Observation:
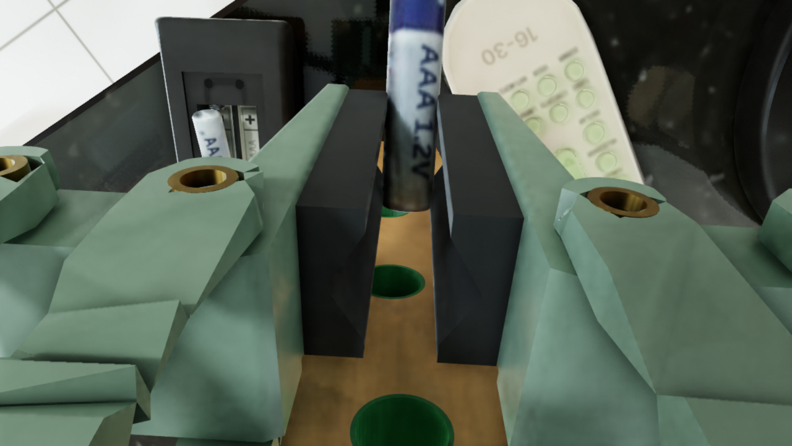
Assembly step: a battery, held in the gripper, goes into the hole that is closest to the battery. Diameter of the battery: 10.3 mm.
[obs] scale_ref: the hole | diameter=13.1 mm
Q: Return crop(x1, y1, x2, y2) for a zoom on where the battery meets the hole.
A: crop(230, 60, 580, 410)
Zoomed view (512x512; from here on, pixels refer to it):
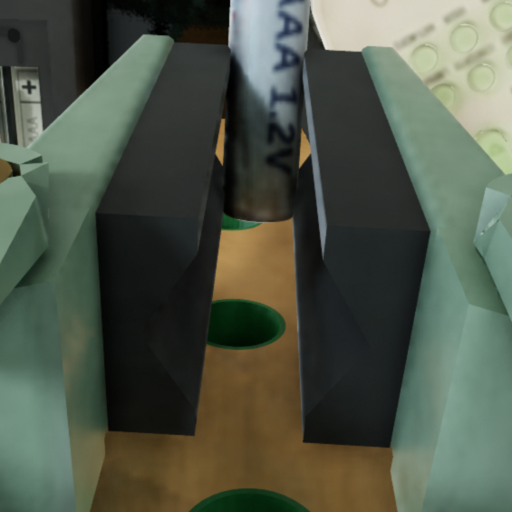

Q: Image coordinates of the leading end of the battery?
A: (258, 217)

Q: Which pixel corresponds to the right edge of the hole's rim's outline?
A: (280, 325)

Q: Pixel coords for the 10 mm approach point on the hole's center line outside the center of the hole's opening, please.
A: (238, 261)

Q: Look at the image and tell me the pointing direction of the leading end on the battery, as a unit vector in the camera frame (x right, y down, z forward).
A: [-0.05, 0.97, 0.22]

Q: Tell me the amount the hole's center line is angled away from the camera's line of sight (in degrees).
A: 60

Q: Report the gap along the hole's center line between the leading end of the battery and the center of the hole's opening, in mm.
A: 16.6

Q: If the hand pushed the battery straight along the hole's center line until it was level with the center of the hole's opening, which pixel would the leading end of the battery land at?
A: (252, 321)

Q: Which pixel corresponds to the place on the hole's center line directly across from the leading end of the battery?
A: (240, 217)

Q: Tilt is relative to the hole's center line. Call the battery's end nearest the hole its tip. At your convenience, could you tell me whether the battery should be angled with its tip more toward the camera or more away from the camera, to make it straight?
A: Away

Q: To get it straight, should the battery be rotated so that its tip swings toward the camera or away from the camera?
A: Away from the camera
